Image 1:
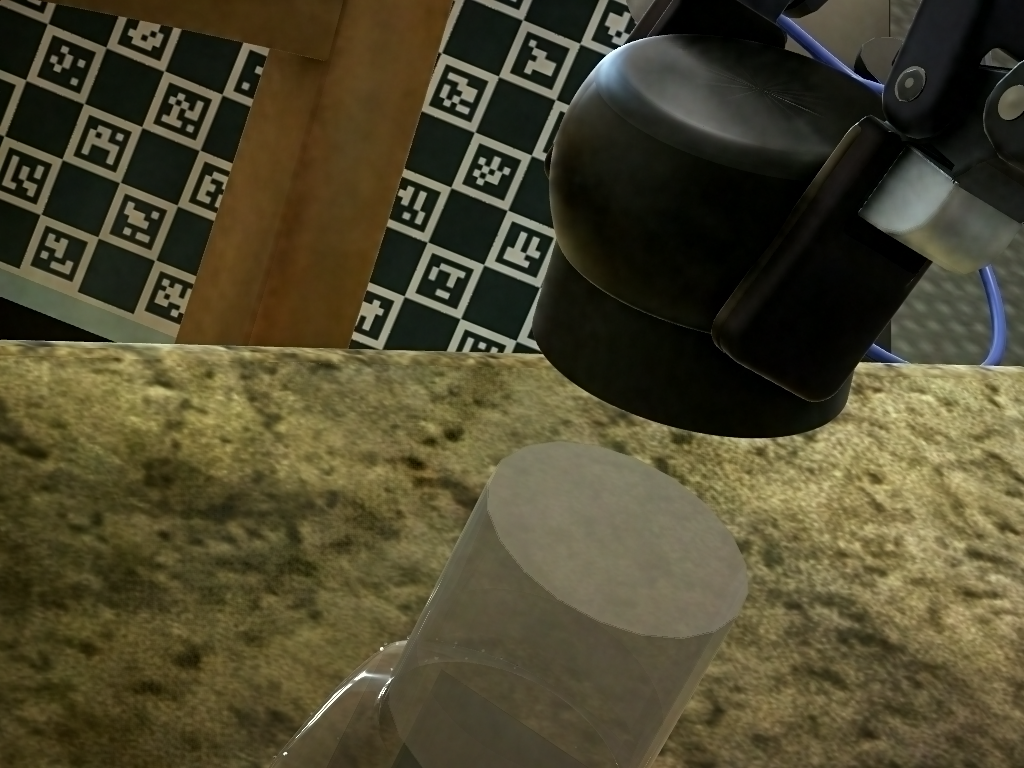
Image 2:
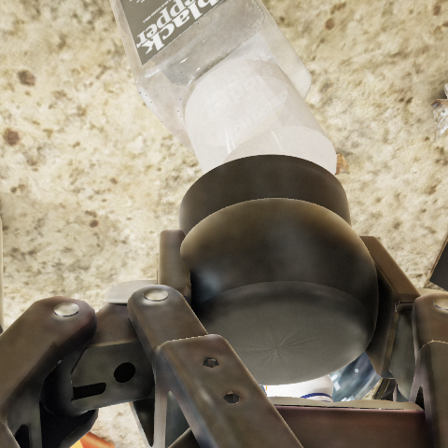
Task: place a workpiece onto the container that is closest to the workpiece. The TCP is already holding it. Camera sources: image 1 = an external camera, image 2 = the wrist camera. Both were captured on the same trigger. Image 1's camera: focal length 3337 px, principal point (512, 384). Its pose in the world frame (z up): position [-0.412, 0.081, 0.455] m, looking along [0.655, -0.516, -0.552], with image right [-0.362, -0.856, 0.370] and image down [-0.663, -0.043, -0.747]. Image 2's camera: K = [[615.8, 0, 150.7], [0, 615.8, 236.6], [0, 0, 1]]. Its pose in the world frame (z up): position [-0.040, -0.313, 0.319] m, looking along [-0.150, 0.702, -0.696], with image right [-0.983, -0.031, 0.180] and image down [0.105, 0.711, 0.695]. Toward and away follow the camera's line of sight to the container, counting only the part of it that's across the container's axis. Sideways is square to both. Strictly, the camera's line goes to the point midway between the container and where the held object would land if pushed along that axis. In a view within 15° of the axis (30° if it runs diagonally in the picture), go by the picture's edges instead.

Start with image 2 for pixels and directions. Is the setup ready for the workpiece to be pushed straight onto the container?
No. Swing the workpiece's back end 13° right, pivoting on its leading end. Shift the workpiece 8 mm right and 13 mm away from the camera. Then guide it straight on.
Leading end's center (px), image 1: (690, 358)
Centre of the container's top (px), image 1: (618, 536)
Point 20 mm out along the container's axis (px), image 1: (672, 436)
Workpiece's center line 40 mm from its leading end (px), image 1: (754, 111)
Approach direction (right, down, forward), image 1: [-0.37, 0.75, 0.55]
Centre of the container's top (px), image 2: (274, 179)
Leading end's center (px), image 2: (261, 215)
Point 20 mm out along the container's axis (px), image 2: (295, 221)
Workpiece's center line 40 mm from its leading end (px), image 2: (274, 336)
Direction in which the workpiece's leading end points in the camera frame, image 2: [0.03, -0.76, 0.65]
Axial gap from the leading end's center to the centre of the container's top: 24 mm
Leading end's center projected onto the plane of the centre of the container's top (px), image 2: (238, 164)
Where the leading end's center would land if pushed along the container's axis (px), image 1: (627, 476)
